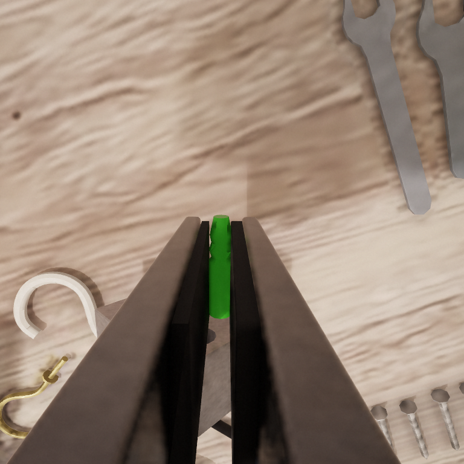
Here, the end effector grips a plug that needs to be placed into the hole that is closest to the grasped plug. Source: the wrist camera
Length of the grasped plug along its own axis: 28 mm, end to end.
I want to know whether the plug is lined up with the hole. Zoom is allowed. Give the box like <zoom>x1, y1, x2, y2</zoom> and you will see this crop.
<zoom>90, 170, 320, 400</zoom>
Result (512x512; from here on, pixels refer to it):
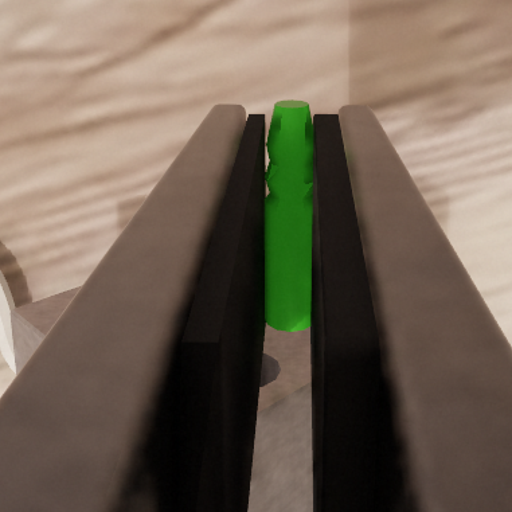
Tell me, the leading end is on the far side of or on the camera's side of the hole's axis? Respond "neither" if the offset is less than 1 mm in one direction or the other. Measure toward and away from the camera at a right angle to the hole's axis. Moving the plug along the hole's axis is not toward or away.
Camera's side
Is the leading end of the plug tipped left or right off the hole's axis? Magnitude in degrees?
0 degrees
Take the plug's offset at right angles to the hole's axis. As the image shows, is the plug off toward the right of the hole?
Yes
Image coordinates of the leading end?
[290, 317]
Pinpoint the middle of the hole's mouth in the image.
[247, 369]
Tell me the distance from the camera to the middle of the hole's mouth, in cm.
10.6 cm
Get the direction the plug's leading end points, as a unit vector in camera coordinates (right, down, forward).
[-0.01, 0.96, 0.28]
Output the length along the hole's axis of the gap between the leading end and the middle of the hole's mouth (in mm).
12
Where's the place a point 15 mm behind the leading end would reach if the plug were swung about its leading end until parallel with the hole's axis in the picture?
[291, 207]
